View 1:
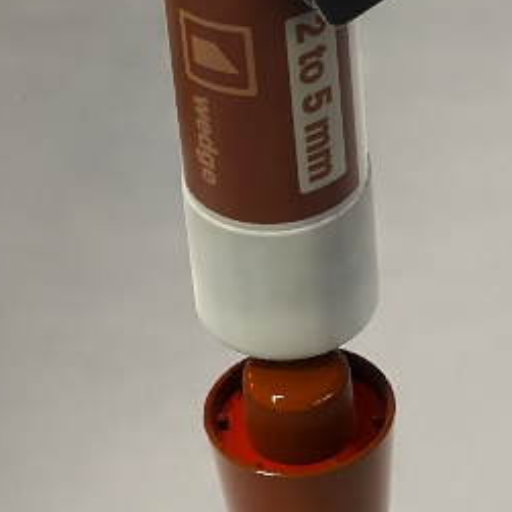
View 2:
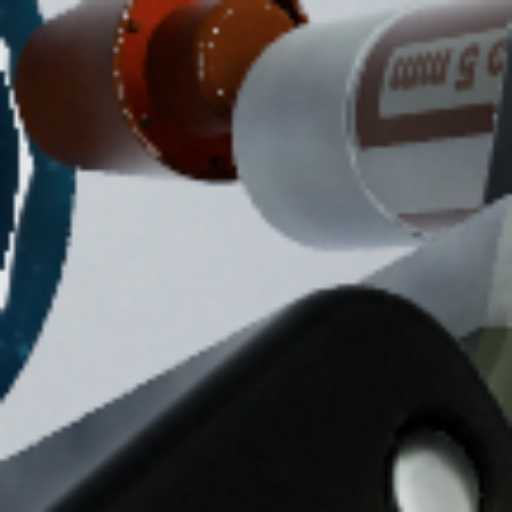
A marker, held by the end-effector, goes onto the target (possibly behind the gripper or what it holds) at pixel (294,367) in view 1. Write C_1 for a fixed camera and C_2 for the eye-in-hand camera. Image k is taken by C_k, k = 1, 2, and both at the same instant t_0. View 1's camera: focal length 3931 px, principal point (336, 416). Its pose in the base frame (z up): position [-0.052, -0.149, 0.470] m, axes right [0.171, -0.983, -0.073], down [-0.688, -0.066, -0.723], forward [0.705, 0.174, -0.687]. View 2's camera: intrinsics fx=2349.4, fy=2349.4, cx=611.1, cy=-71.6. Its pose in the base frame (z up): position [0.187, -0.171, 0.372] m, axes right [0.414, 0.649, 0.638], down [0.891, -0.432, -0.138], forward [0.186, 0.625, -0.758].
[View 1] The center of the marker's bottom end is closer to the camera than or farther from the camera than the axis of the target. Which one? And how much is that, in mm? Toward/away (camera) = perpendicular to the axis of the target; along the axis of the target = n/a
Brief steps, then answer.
View 1: leading end at (288, 298), target at (294, 367)
View 2: leading end at (330, 136), target at (255, 59)
Let g be the gap along the axis, d the offset away from view 1's camera, and s the offset to the right in view 1
s ≈ 0.1 mm
In view 1 it looks 6.8 mm out along the axis: 0.74 g + 0.68 d = 6.8
In view 2 it looks 7.1 mm across the axis (down is positive): 0.83 d + 0.55 s = 7.1
Solving: g = 1.4 mm, d = 8.5 mm
=> 8.5 mm farther
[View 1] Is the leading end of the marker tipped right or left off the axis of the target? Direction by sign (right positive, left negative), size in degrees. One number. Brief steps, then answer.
Leading end at (288, 298)
30 mm back along its center line: (265, 59)
If it were straight, that would be at (261, 57)
The difference has a component of 3.5 px right
At about 10.79 px/mm, that's 3.5 / 10.79 = 0.3 mm
Its tail end leans asin(0.3 / 30) = 1° that way, so its leading end points left
=> -1
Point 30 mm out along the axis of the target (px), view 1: (268, 126)
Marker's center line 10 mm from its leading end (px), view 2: (400, 127)
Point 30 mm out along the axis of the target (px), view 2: (483, 17)
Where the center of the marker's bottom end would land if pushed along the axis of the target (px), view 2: (320, 138)
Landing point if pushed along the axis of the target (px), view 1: (289, 308)
